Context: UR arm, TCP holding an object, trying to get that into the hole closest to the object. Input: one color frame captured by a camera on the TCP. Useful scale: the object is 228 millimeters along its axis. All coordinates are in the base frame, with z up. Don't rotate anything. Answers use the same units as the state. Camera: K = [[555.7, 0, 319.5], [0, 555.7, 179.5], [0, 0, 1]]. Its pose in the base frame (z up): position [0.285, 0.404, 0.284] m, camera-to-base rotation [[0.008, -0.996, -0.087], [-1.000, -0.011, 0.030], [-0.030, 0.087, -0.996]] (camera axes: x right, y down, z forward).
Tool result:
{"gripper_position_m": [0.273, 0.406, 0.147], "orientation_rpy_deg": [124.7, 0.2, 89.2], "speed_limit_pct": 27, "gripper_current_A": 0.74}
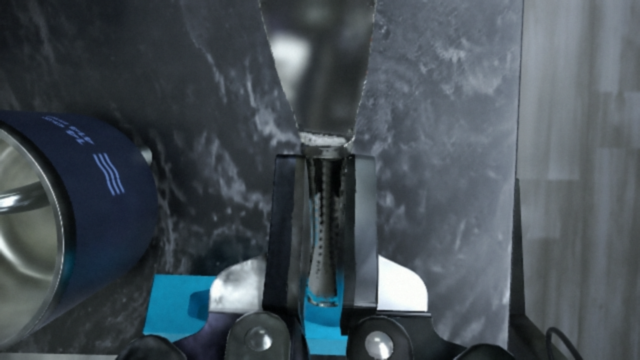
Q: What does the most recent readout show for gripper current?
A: 0.74 A
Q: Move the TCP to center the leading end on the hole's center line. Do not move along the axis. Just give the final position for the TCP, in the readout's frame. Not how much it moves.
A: [0.274, 0.403, 0.146]
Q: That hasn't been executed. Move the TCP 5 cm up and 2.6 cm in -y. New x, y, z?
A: [0.273, 0.380, 0.197]
